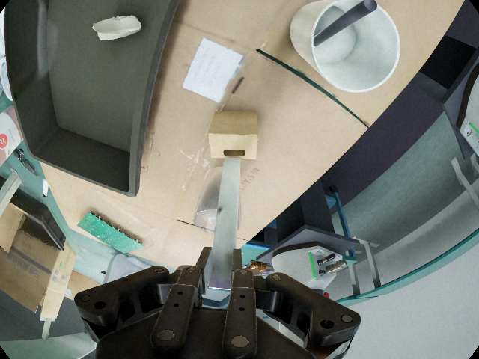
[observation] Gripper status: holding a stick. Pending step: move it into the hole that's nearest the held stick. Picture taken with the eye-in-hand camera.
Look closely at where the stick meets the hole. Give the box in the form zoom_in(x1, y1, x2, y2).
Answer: zoom_in(190, 130, 290, 230)
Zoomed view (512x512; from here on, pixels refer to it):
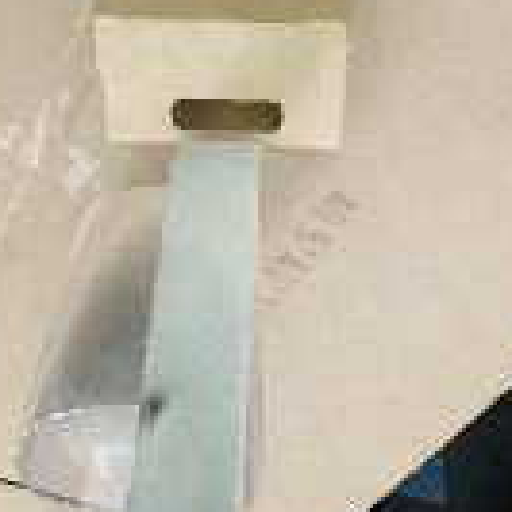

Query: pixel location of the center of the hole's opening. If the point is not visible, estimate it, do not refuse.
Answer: (227, 115)

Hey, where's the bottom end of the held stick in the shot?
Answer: (216, 146)

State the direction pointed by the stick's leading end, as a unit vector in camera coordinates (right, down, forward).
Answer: [0.05, -0.74, 0.68]

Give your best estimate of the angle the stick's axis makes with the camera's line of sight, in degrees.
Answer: 41.8 deg

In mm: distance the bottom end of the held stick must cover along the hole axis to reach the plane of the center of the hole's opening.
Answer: 1.5 mm

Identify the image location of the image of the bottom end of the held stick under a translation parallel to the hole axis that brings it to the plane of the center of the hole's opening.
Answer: (217, 142)

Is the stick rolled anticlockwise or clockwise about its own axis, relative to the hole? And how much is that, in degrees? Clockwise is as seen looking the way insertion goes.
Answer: anticlockwise, 5.7 deg

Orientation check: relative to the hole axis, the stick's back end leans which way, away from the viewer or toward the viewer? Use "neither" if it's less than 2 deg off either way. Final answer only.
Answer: neither

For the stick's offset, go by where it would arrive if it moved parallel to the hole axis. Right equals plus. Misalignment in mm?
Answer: -1.6 mm

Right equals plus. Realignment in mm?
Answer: 1.6 mm

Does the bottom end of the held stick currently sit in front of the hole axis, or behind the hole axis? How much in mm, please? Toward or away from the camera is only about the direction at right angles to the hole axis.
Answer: behind, 8.5 mm

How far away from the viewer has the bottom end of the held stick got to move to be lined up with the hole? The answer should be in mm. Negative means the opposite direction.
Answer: -8.5
